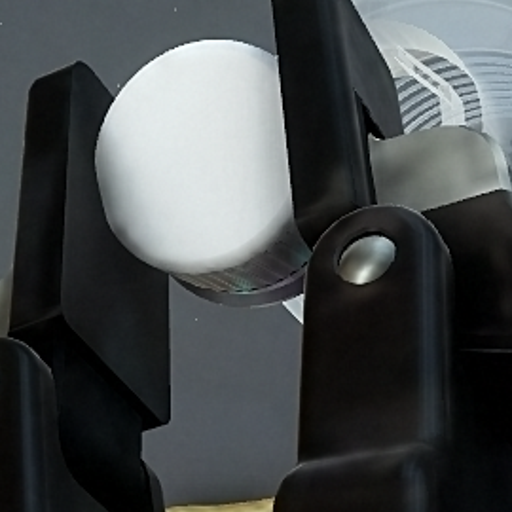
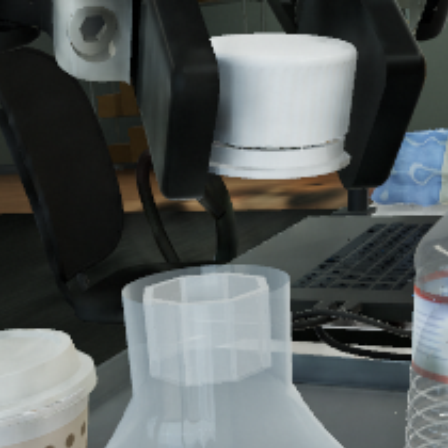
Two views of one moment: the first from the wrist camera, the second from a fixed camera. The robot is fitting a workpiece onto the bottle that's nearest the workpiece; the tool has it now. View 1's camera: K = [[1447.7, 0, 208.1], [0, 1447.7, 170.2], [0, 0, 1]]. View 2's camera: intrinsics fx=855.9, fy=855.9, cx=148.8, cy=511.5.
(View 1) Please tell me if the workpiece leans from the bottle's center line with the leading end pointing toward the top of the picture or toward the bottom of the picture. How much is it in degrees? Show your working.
Leading end at (255, 189)
10 mm back along its center line: (222, 167)
If it were straight, that would be at (230, 179)
The difference has a component of 11.8 px toward the top of the picture
At about 9.2 px/mm, that's 11.8 / 9.2 = 1.3 mm
Its tail end leans asin(1.3 / 10) = 7° that way, so its leading end points toward the bottom of the picture
Answer: Down, 7°

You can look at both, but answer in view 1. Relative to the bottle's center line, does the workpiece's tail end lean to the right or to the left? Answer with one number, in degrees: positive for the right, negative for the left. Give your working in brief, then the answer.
Leading end at (255, 189)
10 mm back along its center line: (222, 167)
If it were straight, that would be at (230, 179)
The difference has a component of 8.9 px to the left
At about 8.9 px/mm, that's 8.9 / 8.9 = 1.0 mm
Its tail end leans asin(1.0 / 10) = 6° that way, so its leading end points to the right
Answer: -6

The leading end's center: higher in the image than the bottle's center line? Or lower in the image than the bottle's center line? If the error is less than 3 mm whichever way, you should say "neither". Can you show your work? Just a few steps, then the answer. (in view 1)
Leading end at (255, 189), bottle at (372, 127)
Gap along the axis ≈ 17.8 mm
Pushed straight on, it lands at (293, 205)
Its miss has a component of 74.3 px toward the bottom of the picture
Scale that way ≈ 7.92 px/mm
Offset = 74.3 / 7.92 = 9.4 mm
Answer: Lower

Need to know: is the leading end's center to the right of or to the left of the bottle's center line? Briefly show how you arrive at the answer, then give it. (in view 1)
Leading end at (255, 189), bottle at (372, 127)
Gap along the axis ≈ 17.8 mm
Pushed straight on, it lands at (293, 205)
Its miss has a component of 79.6 px to the left
Scale that way ≈ 7.84 px/mm
Offset = 79.6 / 7.84 = 10.2 mm
Answer: Left

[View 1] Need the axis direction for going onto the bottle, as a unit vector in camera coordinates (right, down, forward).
[0.30, 0.12, 0.95]

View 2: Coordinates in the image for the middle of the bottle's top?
(205, 287)

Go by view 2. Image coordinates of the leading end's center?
(264, 158)

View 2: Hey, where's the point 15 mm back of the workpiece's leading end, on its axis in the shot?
(271, 54)

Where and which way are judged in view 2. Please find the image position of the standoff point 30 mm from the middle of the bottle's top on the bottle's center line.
(192, 83)

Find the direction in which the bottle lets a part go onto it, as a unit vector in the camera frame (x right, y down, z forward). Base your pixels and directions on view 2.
[0.09, 0.88, 0.46]

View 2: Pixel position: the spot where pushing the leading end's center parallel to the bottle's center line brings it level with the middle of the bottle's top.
(267, 270)
